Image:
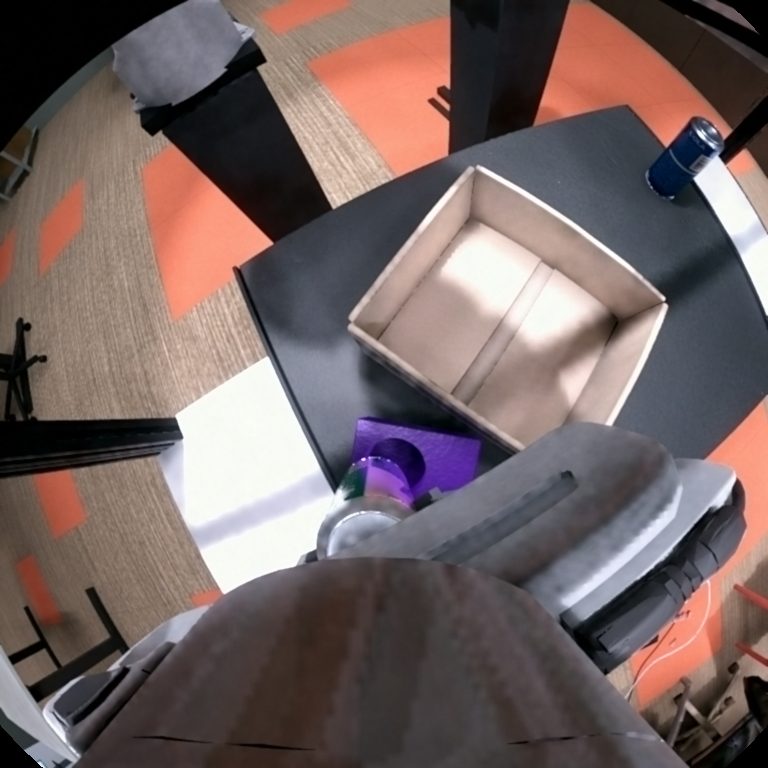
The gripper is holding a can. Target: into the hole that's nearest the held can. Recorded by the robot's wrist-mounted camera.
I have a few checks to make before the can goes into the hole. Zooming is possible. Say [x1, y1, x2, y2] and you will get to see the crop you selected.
[300, 370, 470, 540]
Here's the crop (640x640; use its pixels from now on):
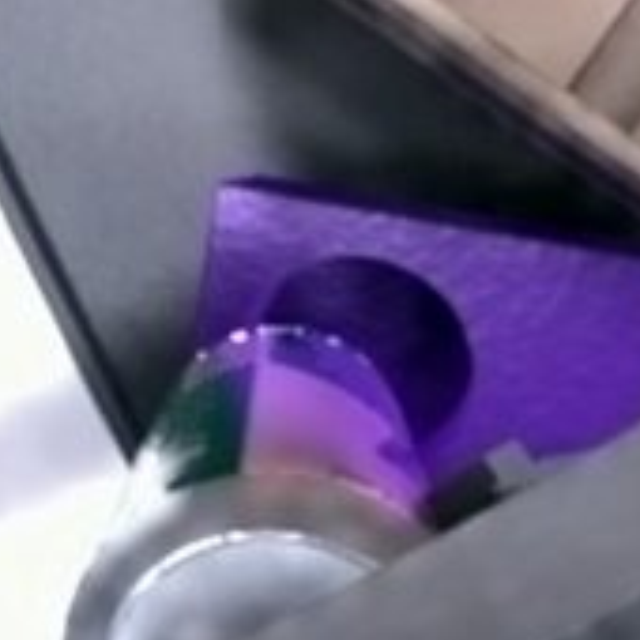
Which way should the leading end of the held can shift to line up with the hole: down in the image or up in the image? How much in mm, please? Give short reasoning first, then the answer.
Leading end at [280, 444], hole at [352, 374]
Gap along the axis ≈ 26.4 mm
Pushed straight in, it lands at [298, 418]
Its miss has a component of 45.6 px down in the image
Scale that way ≈ 4.19 px/mm
Offset = 45.6 / 4.19 = 10.9 mm
=> Up, 10.9 mm
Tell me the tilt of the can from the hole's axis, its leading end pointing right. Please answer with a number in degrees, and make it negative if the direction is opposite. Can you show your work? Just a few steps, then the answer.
Leading end at [280, 444]
50 mm back along its center line: [278, 507]
If it were straight, that would be at [237, 508]
The difference has a component of 40.7 px right
At about 5.58 px/mm, that's 40.7 / 5.58 = 7.3 mm
Its back end leans asin(7.3 / 50) = 8° that way, so its leading end points left
=> -8
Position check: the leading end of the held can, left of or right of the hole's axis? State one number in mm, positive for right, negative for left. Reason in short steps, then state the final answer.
Leading end at [280, 444], hole at [352, 374]
Gap along the axis ≈ 26.4 mm
Pushed straight in, it lands at [298, 418]
Its miss has a component of 54.6 px left
Scale that way ≈ 4.29 px/mm
Offset = 54.6 / 4.29 = 12.7 mm
=> -12.7
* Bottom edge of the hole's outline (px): [352, 489]
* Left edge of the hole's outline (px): [234, 371]
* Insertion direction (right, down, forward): [0.13, 0.06, 0.99]
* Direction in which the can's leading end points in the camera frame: [-0.02, 0.07, 1.00]
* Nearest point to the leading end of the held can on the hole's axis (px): [340, 396]
